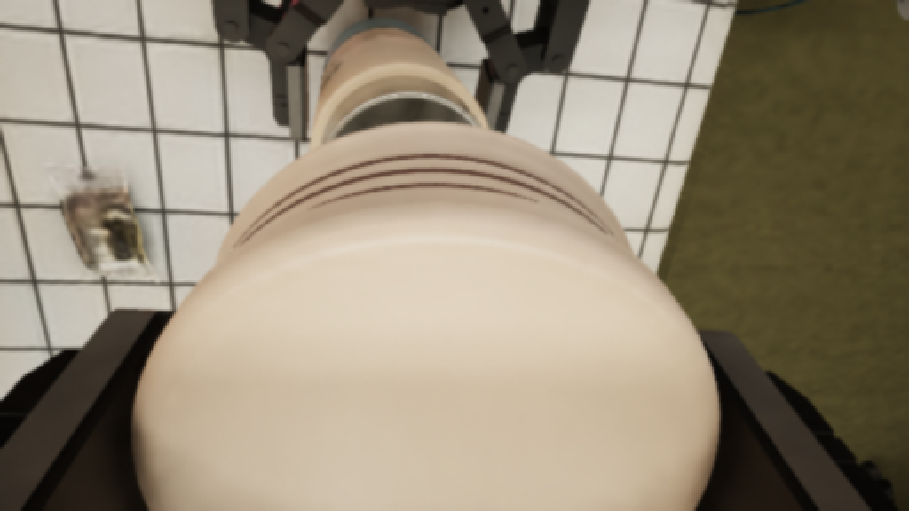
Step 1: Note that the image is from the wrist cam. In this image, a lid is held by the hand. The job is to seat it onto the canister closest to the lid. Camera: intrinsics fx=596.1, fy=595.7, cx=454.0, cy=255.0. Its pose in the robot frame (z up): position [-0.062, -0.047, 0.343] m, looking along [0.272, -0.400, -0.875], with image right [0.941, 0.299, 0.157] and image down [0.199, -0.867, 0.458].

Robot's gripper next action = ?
Swing the lid's rear end 5.8 degrees right, pivoting on its leading end. Shift the lid 3.0 mm right and 14.8 mm farther from the camera. Then slide it straight on.
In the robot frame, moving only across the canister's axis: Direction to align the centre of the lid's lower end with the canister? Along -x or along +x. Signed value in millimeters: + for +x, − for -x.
9.6
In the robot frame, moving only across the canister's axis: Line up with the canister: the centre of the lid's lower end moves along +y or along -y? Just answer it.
-y
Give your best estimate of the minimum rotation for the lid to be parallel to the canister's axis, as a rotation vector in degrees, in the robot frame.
[-2, 5, 0]
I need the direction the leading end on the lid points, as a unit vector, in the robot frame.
[0.09, 0.04, -0.99]
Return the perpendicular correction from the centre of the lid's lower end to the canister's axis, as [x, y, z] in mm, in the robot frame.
[9.6, -11.7, 0.0]
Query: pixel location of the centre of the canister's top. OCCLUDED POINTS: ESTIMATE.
(409, 183)
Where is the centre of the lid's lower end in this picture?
(429, 327)
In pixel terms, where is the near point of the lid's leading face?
(379, 124)
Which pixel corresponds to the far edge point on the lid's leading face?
(465, 472)
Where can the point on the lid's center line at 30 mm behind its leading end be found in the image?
(434, 484)
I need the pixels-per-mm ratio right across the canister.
3.2
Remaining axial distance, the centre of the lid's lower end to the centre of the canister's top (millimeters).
100.1 mm
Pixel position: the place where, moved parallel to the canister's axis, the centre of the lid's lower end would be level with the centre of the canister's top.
(389, 140)
